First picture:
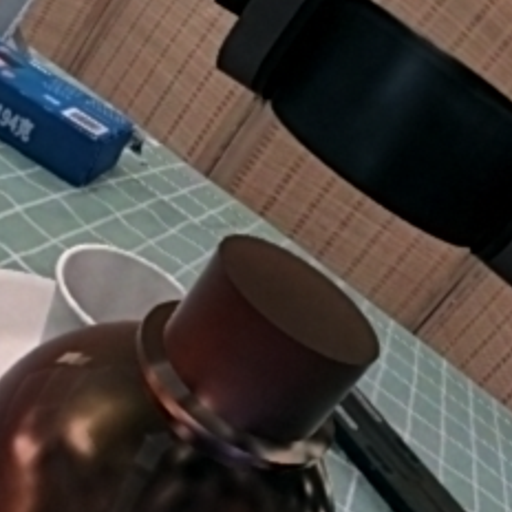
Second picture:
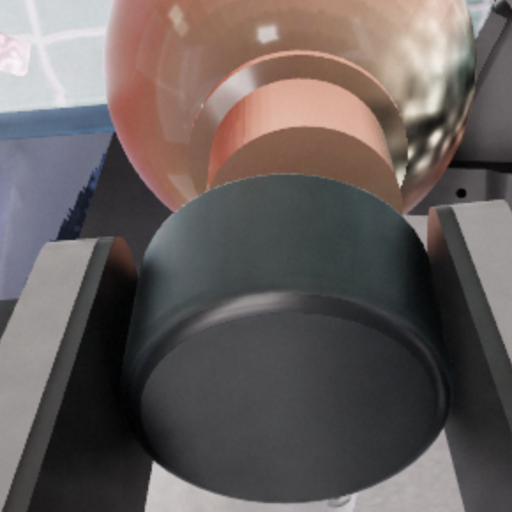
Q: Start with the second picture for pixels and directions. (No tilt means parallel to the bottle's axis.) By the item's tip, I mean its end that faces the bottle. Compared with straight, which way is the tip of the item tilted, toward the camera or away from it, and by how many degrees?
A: Toward the camera, 3°
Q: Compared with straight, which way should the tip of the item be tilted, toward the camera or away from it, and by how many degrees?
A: Away from the camera, 3°
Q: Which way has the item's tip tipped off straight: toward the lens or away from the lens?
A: Toward the lens, by 3°.
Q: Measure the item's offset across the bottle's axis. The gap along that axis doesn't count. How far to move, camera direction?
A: 2.1 mm away from the camera.
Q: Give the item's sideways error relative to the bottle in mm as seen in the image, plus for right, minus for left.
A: -2.7 mm
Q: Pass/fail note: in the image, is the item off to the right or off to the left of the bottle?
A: Off to the left
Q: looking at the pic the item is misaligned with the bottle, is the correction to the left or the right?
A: to the right
